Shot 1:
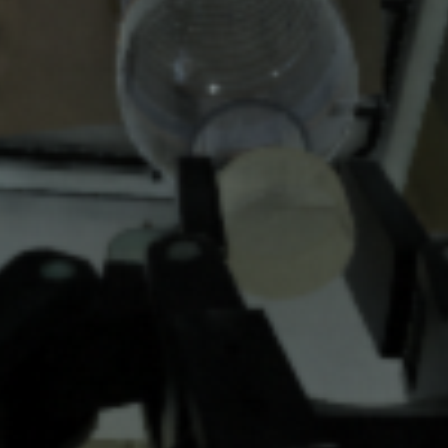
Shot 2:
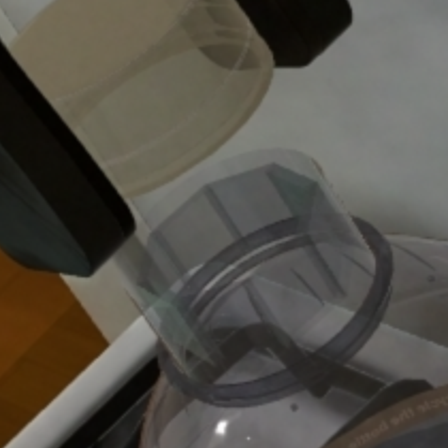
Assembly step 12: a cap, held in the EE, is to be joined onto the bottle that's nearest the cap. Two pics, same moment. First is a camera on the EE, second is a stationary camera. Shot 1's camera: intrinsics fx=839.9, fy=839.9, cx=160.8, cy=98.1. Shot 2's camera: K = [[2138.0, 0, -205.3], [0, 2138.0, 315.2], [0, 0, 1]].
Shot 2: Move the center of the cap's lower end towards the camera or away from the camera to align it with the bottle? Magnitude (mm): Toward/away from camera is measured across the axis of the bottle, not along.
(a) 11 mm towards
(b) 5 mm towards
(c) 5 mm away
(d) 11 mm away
b
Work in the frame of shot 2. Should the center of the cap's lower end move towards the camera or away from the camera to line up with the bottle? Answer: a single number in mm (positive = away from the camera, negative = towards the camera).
-5
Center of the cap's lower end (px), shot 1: x=274, y=205
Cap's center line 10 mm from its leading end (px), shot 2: x=111, y=48
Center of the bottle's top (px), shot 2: x=224, y=233
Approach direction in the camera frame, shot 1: [0.00, -0.49, 0.87]
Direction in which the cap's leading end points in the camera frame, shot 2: [0.56, 0.71, 0.42]
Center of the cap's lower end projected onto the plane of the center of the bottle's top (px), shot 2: x=217, y=210
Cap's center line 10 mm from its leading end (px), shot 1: x=282, y=236
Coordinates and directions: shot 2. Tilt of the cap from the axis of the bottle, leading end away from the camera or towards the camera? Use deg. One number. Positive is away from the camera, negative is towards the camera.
-2
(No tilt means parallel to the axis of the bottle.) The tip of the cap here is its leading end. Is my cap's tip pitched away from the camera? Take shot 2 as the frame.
No.
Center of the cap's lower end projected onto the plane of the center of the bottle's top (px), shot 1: x=267, y=166
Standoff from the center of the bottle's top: 14 mm
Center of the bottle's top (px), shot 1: x=253, y=182
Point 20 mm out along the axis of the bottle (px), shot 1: x=263, y=241
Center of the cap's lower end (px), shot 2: x=157, y=119
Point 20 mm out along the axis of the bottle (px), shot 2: x=135, y=98
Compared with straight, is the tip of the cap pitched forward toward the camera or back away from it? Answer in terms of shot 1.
The tip is pitched back away from the camera.
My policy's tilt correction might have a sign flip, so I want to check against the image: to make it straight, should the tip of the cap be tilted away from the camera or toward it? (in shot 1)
The tip should be tilted toward the camera.
